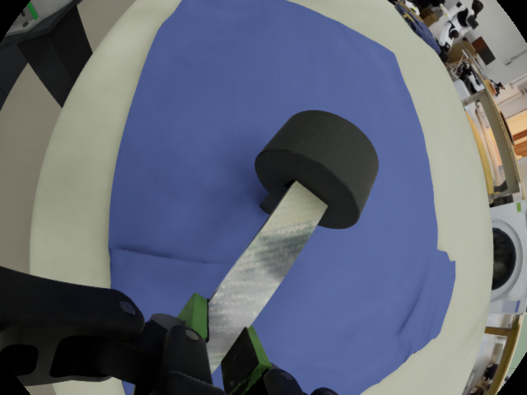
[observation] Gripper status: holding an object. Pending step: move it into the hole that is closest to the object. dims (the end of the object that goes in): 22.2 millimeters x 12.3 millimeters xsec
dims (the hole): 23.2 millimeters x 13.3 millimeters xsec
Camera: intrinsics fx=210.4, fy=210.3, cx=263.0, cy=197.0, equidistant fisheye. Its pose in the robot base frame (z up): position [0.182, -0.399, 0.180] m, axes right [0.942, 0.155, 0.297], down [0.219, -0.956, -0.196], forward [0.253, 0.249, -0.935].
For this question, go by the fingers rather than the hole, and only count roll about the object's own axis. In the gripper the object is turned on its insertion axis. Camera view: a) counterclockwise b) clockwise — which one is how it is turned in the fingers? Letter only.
a
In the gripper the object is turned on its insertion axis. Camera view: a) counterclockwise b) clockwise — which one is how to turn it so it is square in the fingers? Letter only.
b
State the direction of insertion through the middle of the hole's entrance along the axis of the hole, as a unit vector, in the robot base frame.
[0.44, 0.90, 0.00]
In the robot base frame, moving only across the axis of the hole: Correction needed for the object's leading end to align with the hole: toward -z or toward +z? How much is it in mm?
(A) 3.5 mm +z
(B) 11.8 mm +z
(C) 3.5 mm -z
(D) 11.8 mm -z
C
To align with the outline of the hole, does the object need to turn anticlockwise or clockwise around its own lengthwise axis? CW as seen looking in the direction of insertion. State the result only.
clockwise
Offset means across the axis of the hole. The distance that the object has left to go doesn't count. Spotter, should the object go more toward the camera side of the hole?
No
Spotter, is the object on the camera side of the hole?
Yes
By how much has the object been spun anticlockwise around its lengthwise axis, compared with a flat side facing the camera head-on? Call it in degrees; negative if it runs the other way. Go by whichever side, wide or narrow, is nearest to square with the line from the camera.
-12
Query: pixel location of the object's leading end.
(307,196)
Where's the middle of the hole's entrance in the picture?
(303,195)
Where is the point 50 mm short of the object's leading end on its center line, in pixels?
(256,273)
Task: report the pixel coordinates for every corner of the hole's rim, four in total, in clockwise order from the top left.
(283,185), (292,178), (324,205), (312,209)
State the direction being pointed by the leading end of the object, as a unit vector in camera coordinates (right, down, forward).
[0.56, -0.76, 0.32]
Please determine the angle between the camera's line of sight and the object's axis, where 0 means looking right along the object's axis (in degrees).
64°
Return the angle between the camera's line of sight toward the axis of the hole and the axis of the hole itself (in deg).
64°
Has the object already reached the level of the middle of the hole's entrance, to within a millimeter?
yes
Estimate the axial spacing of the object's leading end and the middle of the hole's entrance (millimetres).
0.5 mm
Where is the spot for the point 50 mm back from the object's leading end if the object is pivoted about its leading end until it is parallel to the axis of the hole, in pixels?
(256,274)
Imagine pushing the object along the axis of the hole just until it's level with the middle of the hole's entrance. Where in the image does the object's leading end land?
(308,195)
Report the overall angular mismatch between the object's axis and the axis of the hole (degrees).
1°
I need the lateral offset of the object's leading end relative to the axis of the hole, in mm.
3.9 mm
